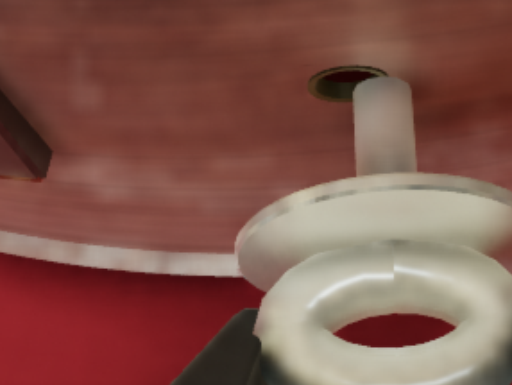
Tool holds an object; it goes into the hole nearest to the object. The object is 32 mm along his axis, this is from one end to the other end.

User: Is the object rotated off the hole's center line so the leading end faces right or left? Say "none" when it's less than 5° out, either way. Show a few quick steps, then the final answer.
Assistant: Leading end at (382, 91)
20 mm back along its center line: (393, 291)
If it were straight, that would be at (397, 299)
The difference has a component of 4.2 px left
At about 11.47 px/mm, that's 4.2 / 11.47 = 0.4 mm
Its back end leans asin(0.4 / 20) = 1° that way, so its leading end points right
Final answer: none
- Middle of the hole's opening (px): (349, 86)
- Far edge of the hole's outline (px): (350, 99)
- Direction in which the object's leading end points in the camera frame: [-0.10, -0.81, 0.58]
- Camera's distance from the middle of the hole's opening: 11.9 cm
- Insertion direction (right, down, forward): [-0.11, -0.87, 0.49]
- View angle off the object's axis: 60°
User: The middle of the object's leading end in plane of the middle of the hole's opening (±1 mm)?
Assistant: Yes
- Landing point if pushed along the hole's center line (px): (381, 85)
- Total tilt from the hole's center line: 6°
